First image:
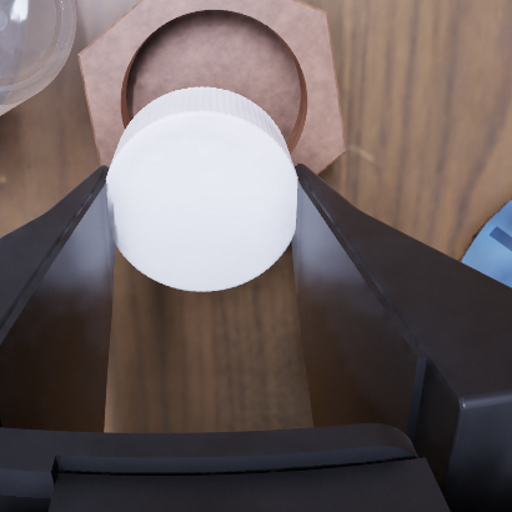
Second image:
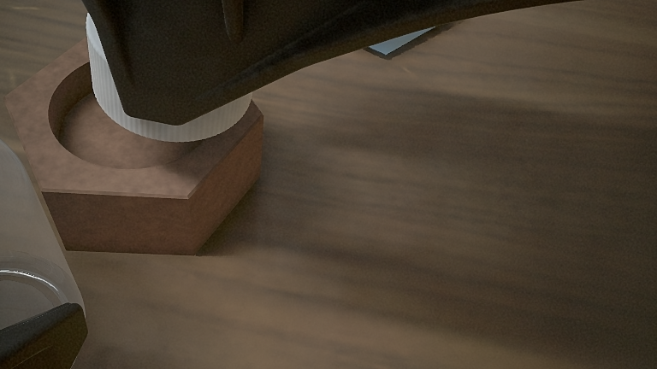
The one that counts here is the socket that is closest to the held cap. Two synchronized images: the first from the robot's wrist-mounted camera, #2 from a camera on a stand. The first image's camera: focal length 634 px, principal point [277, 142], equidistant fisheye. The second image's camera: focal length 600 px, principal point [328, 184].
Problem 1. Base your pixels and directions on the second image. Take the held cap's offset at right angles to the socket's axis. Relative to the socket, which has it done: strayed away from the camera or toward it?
toward
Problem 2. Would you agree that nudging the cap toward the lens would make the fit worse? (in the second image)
Yes
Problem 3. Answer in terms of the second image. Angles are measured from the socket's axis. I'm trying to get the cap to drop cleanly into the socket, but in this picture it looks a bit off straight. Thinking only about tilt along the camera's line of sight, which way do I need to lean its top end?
Away from the camera
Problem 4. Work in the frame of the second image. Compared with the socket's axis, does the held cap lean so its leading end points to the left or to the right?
left
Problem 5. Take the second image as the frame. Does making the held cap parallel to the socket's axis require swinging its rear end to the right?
no
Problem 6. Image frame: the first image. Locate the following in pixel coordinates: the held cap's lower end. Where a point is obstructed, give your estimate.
[202, 172]
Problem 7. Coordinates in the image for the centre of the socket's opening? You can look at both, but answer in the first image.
[214, 104]
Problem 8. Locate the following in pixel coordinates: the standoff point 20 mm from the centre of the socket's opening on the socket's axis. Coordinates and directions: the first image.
[215, 121]
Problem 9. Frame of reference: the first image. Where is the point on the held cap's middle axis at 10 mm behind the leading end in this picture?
[202, 191]
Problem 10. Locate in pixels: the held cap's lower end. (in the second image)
[175, 82]
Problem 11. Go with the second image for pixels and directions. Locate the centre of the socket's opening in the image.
[136, 105]
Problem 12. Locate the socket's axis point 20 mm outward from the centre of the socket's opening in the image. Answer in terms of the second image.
[125, 45]
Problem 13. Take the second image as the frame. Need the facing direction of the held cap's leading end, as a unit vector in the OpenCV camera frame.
[-0.22, 0.58, 0.78]
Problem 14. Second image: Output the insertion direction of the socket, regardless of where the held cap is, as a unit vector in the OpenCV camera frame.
[-0.13, 0.60, 0.79]
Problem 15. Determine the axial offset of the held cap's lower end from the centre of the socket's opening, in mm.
13.6 mm
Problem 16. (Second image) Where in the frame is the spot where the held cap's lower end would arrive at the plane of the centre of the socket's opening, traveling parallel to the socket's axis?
[179, 121]
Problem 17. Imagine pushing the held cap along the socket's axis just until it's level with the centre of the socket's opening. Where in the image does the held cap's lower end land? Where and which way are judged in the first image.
[202, 156]
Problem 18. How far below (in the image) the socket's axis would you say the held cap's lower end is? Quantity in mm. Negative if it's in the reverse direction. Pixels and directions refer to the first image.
12.1
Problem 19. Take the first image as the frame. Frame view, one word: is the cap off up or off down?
down
